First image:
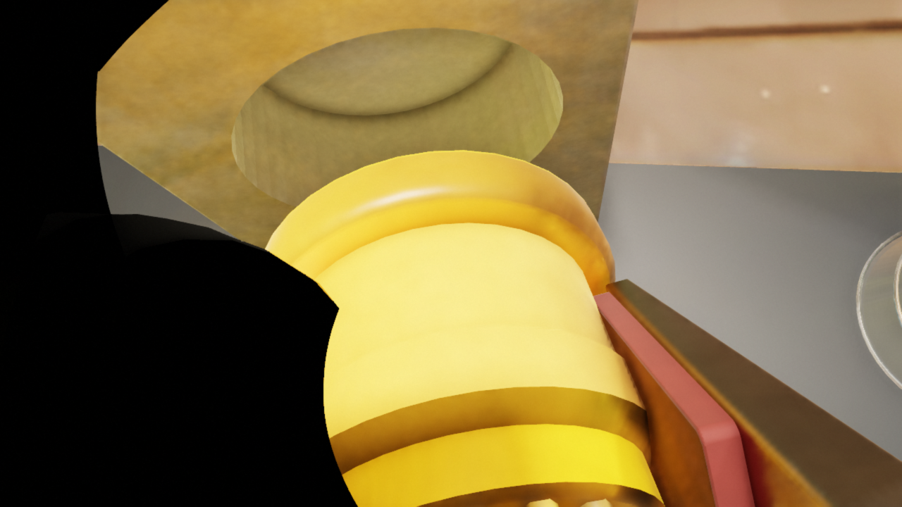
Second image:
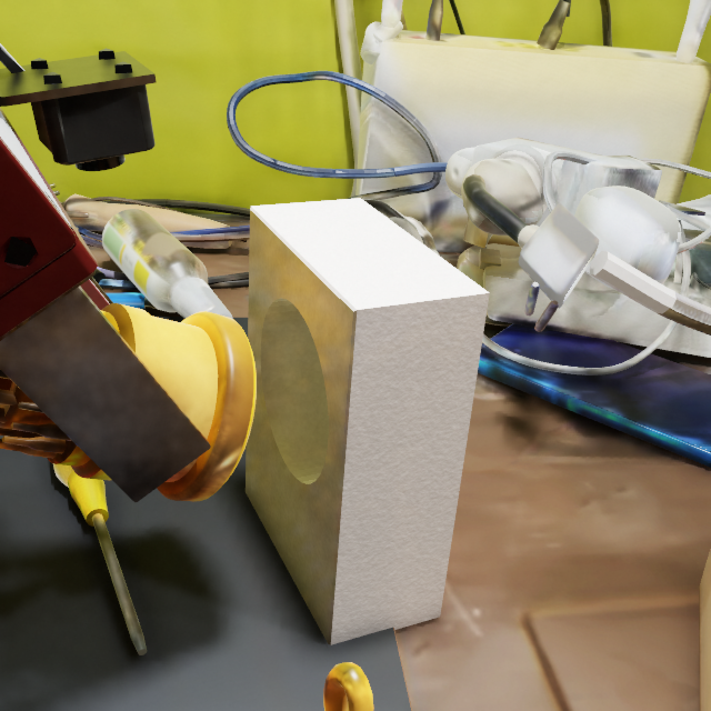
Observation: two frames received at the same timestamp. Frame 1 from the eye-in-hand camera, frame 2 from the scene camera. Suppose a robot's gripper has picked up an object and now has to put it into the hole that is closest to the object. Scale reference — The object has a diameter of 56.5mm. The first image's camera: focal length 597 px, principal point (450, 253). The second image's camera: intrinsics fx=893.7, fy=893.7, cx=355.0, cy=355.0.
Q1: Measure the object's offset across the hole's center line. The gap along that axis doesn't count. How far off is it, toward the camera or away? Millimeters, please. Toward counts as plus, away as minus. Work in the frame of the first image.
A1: -0.9 mm
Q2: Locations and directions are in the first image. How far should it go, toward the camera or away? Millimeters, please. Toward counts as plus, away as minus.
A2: +0.9 mm
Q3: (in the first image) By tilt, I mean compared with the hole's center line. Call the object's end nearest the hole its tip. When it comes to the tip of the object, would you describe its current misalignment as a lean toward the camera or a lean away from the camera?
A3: Away
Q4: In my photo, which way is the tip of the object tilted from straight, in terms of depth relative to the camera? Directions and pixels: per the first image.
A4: Away from the camera
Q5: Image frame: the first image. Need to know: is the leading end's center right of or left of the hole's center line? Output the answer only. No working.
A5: right
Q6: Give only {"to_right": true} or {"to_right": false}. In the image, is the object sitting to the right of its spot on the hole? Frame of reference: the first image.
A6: {"to_right": true}
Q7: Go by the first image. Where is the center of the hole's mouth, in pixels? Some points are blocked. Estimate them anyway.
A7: (403, 144)
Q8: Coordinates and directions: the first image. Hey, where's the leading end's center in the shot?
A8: (433, 279)
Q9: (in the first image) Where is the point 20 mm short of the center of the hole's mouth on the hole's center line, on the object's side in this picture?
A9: (421, 245)
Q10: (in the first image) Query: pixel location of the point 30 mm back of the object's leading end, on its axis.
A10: (464, 448)
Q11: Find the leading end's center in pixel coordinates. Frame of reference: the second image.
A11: (211, 408)
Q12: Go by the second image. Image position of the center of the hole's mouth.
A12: (291, 391)
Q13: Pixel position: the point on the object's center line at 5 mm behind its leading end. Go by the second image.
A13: (196, 405)
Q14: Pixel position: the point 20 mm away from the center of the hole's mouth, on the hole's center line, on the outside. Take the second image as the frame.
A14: (230, 401)
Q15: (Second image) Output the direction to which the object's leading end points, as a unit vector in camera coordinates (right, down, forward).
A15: [0.79, 0.18, 0.58]
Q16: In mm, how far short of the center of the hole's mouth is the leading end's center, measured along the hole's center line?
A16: 26.2 mm
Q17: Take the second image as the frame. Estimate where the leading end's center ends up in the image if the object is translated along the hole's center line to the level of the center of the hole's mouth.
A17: (292, 395)
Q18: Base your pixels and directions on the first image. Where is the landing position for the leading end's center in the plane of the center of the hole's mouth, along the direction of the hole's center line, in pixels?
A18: (408, 146)
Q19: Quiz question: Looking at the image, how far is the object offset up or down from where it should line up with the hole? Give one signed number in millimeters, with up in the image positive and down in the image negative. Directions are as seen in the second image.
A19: -1.2 mm
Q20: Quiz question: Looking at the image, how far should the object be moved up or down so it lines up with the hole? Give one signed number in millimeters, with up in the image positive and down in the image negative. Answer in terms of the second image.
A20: +1.2 mm
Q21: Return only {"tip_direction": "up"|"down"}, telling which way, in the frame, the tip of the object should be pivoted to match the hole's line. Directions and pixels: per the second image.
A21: {"tip_direction": "up"}
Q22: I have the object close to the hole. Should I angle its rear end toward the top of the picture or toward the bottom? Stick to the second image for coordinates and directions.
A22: Bottom
